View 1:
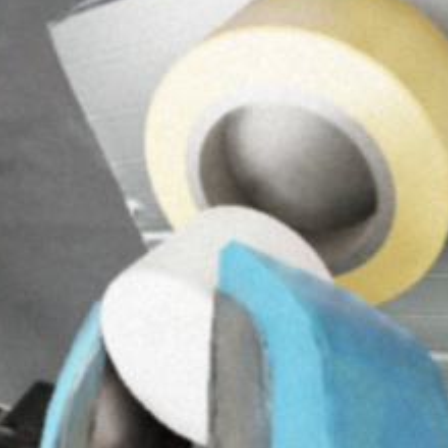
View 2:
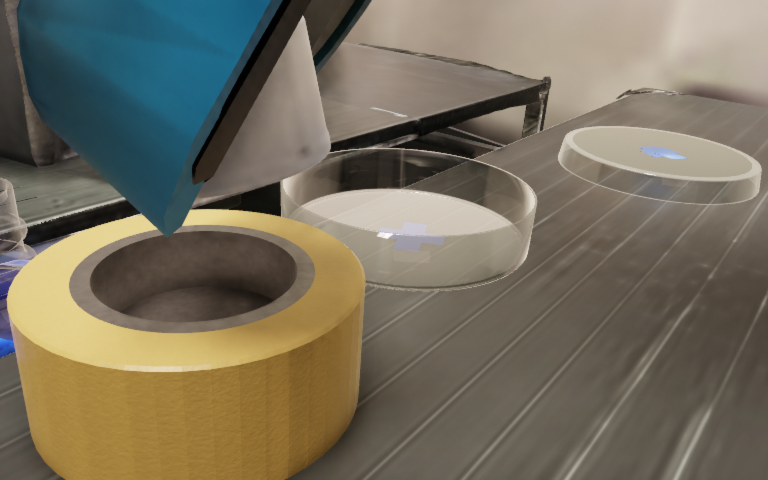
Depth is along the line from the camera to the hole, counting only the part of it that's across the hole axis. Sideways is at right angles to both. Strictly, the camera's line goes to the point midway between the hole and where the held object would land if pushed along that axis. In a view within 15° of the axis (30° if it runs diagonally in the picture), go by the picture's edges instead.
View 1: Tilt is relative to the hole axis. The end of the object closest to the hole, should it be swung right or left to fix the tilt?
It should be swung left.

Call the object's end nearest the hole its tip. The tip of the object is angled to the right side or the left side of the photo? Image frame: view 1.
It is angled to the right side.

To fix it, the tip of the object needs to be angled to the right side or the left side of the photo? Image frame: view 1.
It needs to be angled to the left side.

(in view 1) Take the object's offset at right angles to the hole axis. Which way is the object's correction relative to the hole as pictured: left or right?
Left

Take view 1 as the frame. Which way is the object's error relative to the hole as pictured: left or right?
Right

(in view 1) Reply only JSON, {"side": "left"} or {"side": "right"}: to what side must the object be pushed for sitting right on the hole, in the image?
{"side": "left"}

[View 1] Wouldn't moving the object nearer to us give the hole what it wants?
Yes

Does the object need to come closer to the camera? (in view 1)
Yes.

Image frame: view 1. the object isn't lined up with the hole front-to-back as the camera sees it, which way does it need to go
forward, toward the camera

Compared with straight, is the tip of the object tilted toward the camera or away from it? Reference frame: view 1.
The tip is tilted 2.4° away from the camera.

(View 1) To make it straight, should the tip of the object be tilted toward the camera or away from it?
The tip should be tilted 2.4° toward the camera.

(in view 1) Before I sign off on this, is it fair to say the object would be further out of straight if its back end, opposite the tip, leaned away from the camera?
No
